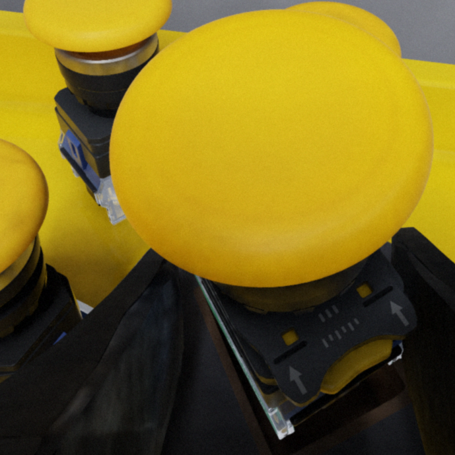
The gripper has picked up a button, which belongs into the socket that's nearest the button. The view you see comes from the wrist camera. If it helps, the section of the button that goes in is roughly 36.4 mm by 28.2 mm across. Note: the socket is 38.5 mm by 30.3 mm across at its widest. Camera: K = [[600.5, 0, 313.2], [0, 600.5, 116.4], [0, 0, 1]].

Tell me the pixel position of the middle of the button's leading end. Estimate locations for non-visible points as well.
(300, 329)
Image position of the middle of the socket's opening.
(300, 339)
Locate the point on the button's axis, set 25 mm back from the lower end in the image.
(293, 283)
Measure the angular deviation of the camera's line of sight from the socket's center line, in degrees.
25
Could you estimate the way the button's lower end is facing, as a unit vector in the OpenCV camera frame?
[0.03, 0.61, 0.79]
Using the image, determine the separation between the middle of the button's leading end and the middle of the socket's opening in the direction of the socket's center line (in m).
0.0047
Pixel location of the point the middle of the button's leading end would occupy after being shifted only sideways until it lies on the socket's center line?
(302, 329)
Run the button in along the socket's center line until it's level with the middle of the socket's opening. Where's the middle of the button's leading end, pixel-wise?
(299, 339)
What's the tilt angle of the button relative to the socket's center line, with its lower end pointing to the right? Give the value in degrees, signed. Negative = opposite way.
5
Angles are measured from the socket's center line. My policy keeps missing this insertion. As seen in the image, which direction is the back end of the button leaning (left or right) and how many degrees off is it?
Left, 5 degrees
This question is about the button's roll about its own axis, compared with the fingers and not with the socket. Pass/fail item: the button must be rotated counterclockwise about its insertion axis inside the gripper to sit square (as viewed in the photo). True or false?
False
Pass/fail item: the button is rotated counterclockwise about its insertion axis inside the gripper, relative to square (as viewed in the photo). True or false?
True
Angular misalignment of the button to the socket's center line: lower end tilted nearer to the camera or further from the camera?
Further
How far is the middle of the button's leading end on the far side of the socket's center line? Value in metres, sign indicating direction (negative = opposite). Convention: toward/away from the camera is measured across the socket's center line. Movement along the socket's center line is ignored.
-0.0001
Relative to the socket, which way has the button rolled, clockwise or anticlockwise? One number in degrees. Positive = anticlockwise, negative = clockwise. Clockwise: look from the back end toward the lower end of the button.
4
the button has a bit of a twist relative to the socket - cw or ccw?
ccw
